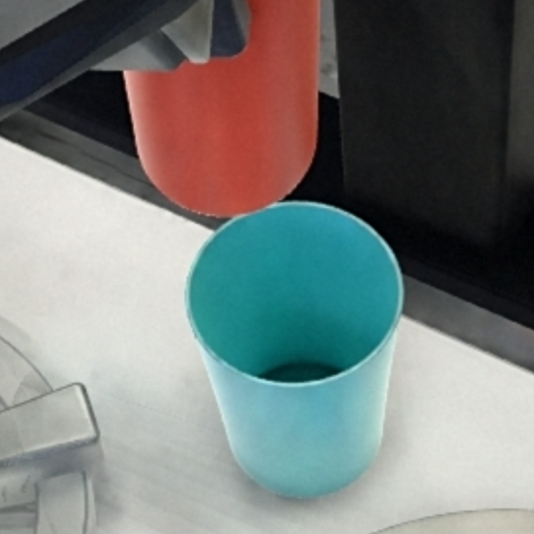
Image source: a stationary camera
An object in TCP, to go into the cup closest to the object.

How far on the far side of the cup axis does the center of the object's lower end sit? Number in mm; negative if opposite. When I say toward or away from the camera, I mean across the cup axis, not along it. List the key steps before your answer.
Lower end at [226, 138], cup at [293, 290]
Gap along the axis ≈ 75.3 mm
Pushed straight in, it lands at [250, 335]
Its miss has a component of 40.0 px towards the camera
Scale that way ≈ 3.86 px/mm
Offset = 40.0 / 3.86 = 10.4 mm
Answer: -10.4
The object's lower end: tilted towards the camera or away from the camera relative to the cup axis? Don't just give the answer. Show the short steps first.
Lower end at [226, 138]
20 mm back along its center line: [222, 89]
If it were straight, that would be at [218, 74]
The difference has a component of 13.8 px towards the camera
At about 4.34 px/mm, that's 13.8 / 4.34 = 3.2 mm
Its top leans asin(3.2 / 20) = 9° that way, so its lower end points away from the camera
Answer: away
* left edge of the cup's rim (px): [189, 300]
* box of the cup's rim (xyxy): [190, 204, 398, 382]
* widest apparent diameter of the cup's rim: 209 px
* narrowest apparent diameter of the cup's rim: 177 px
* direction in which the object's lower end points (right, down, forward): [0.12, 0.44, 0.89]
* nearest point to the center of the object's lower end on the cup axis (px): [276, 89]
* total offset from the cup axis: 14.7 mm
